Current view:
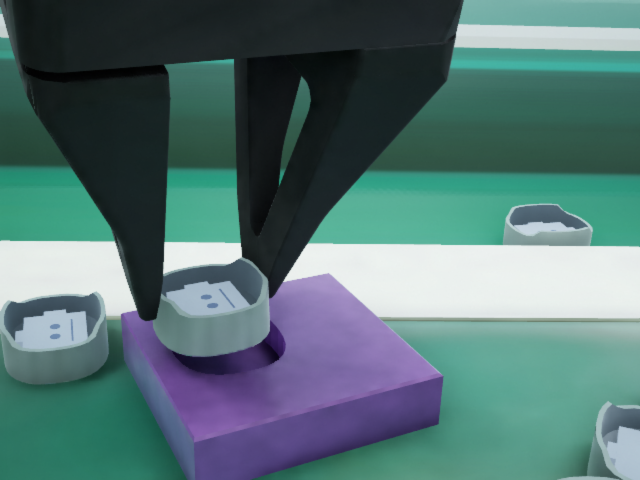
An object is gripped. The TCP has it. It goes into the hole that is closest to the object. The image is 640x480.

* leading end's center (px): (211,326)
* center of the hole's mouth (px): (225,338)
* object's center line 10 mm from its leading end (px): (208,286)
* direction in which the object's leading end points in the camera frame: [0.01, 0.93, 0.36]
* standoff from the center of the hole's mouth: 5 mm
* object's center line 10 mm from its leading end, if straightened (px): (210,287)
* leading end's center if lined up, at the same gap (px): (225,320)
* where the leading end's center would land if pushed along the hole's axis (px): (211,344)
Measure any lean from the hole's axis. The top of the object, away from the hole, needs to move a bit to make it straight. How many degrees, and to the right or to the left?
2° to the right
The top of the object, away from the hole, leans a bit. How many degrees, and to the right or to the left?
2° to the left
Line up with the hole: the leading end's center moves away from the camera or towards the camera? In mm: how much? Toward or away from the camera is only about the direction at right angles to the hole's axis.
3 mm away
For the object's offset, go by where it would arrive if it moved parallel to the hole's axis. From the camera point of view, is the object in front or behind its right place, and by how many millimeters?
In front, 3 mm
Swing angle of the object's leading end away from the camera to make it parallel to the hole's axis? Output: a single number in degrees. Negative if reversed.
3
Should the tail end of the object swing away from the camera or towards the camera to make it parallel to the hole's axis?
towards
